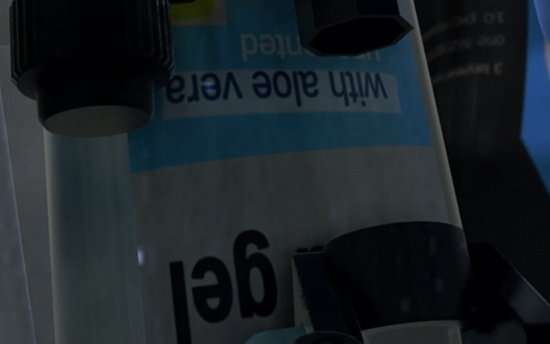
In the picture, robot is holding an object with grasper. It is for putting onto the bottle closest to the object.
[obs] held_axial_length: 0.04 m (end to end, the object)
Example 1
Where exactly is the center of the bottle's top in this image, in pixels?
[357, 36]
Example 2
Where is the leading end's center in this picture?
[391, 239]
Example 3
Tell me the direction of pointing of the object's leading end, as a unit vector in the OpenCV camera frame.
[-0.08, -0.91, 0.40]
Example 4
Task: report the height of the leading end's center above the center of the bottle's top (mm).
36.0
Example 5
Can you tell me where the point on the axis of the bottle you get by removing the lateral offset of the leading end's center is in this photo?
[390, 229]
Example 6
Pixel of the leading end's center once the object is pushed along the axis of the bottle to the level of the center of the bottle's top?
[360, 60]
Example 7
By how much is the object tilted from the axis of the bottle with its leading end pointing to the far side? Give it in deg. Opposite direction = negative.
6
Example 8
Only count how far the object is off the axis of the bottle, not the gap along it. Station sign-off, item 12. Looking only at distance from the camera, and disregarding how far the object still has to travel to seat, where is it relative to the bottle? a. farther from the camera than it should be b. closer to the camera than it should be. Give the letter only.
a
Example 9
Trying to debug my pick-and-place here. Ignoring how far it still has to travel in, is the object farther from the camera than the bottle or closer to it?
Farther
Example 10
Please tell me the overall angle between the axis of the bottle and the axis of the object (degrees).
6
